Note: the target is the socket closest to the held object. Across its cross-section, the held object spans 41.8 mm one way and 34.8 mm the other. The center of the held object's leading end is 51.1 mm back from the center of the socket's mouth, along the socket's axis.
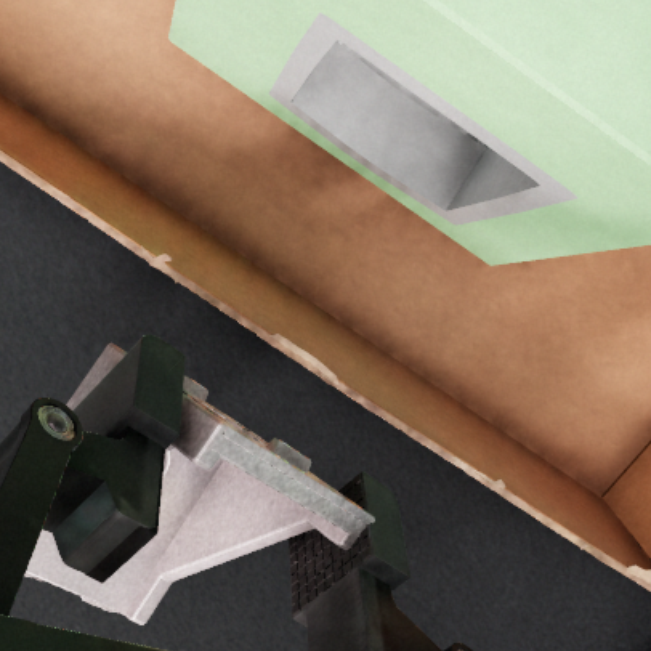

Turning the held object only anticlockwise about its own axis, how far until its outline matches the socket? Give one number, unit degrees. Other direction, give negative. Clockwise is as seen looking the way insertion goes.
28

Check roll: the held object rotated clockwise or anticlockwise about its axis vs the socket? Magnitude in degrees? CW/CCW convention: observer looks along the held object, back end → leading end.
Clockwise, 28°
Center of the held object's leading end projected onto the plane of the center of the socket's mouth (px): [412, 148]
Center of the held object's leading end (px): [239, 411]
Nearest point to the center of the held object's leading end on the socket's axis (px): [225, 402]
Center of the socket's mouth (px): [398, 138]

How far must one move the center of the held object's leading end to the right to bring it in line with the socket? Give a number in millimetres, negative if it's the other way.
-3

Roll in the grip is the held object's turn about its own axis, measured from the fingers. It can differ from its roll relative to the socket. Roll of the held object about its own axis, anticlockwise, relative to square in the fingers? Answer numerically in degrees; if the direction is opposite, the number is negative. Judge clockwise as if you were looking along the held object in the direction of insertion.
-14
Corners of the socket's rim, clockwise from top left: [337, 38], [542, 185], [445, 214], [285, 102]

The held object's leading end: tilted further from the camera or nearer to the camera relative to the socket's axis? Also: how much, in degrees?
0°
